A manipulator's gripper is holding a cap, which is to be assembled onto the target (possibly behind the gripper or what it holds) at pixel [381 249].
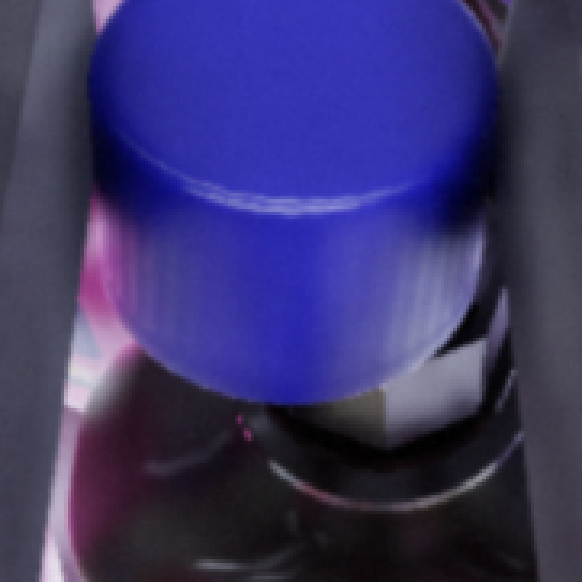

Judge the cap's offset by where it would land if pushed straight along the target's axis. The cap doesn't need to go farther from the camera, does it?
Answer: Yes, it does.

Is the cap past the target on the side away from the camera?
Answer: No

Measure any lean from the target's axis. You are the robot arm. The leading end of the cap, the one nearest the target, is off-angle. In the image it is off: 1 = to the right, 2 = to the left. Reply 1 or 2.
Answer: 2

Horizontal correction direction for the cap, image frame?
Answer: right

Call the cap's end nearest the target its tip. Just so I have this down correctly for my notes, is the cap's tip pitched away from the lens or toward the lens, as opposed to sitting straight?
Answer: Toward

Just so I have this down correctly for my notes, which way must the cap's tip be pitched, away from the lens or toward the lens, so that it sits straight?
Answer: Away

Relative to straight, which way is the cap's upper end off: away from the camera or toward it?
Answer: Its upper end is off away from the camera.
